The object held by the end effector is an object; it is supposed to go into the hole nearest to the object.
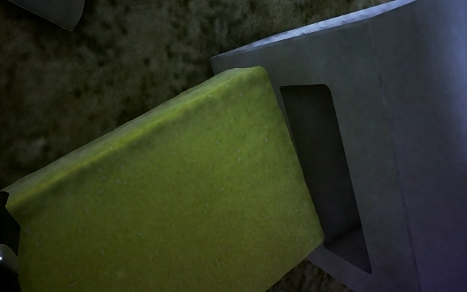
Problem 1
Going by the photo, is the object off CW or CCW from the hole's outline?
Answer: It's off 3° CW.
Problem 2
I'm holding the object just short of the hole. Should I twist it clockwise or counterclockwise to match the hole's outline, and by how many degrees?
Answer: Counterclockwise, 3 degrees.
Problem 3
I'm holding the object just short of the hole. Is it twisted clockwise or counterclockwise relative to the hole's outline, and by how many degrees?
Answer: Clockwise, 3 degrees.
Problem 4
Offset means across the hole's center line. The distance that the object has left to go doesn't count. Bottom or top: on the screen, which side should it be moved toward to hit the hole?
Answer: bottom
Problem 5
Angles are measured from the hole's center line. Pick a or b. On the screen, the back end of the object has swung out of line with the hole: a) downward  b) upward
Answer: a
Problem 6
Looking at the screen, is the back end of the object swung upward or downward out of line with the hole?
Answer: downward
